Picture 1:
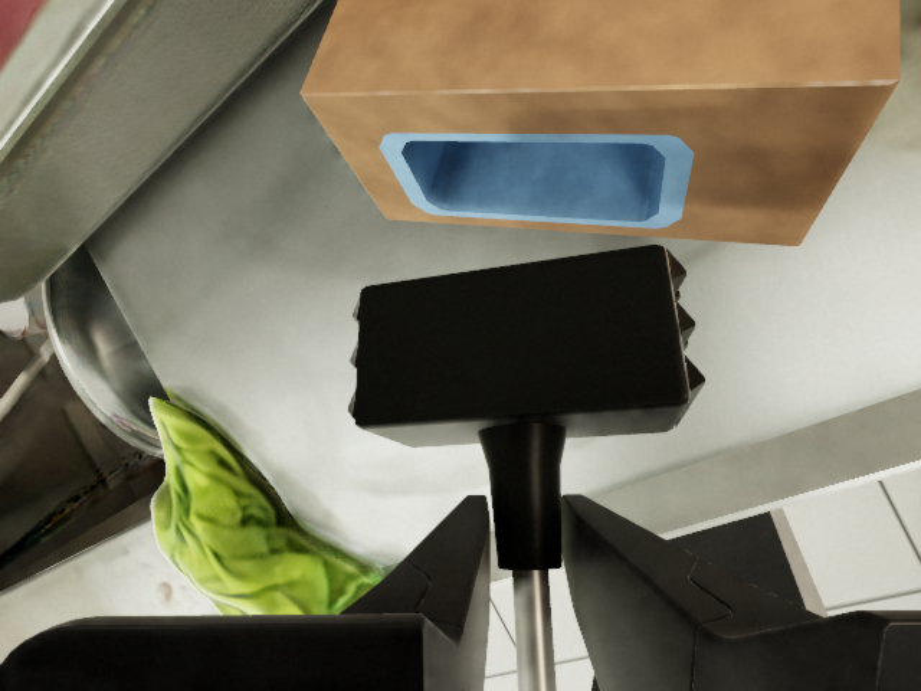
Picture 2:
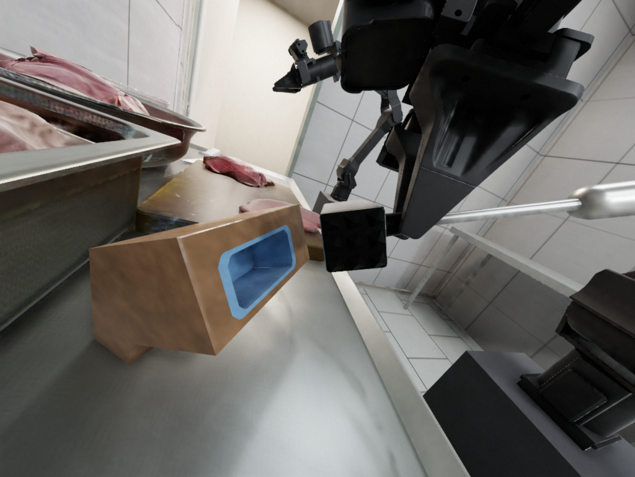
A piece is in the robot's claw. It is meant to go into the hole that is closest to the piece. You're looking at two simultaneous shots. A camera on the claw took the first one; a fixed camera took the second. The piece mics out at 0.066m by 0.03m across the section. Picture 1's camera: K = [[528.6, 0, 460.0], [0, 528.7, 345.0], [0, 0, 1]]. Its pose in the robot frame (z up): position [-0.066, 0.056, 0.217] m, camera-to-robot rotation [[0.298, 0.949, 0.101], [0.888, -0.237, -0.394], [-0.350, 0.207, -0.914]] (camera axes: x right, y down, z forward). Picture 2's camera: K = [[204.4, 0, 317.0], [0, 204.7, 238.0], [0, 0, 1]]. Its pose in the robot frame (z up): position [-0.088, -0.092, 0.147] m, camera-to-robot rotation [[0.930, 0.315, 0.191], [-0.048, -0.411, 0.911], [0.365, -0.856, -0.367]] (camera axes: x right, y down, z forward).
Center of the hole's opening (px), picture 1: (528, 182)
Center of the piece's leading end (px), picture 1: (514, 293)
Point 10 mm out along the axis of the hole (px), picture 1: (521, 214)
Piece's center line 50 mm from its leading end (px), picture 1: (528, 538)
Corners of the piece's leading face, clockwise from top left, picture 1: (354, 284), (670, 237), (658, 301), (406, 331)
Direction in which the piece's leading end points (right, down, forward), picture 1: [-0.02, -0.95, 0.32]
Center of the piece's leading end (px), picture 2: (324, 231)
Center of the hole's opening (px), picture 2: (268, 262)
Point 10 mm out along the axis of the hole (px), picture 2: (281, 261)
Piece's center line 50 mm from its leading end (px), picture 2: (407, 222)
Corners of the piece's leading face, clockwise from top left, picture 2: (322, 204), (327, 242), (326, 274), (318, 213)
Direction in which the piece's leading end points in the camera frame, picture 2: [-0.99, 0.11, 0.08]
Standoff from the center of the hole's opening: 39.6 mm
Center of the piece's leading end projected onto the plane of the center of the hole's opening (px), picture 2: (268, 237)
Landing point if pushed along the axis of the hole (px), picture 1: (548, 144)
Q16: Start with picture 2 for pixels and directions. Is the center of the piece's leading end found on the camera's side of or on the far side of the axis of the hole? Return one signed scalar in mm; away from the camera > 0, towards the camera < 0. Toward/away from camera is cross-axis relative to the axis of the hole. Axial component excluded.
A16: 2.8
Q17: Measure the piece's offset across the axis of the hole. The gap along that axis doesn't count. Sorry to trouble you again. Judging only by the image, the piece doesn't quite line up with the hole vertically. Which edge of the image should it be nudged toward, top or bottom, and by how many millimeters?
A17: Bottom, 16.5 mm
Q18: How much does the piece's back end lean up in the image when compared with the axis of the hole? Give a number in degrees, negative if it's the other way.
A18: 1
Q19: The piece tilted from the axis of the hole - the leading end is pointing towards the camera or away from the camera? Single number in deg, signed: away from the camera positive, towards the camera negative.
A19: -15
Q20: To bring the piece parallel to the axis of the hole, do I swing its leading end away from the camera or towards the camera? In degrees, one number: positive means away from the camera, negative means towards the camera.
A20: 15
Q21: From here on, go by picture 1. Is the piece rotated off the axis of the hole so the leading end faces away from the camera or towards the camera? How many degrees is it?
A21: Away, 2 degrees
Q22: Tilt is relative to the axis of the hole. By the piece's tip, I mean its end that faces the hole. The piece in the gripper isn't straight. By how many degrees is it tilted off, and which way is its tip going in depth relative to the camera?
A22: 2°, tip away from the camera
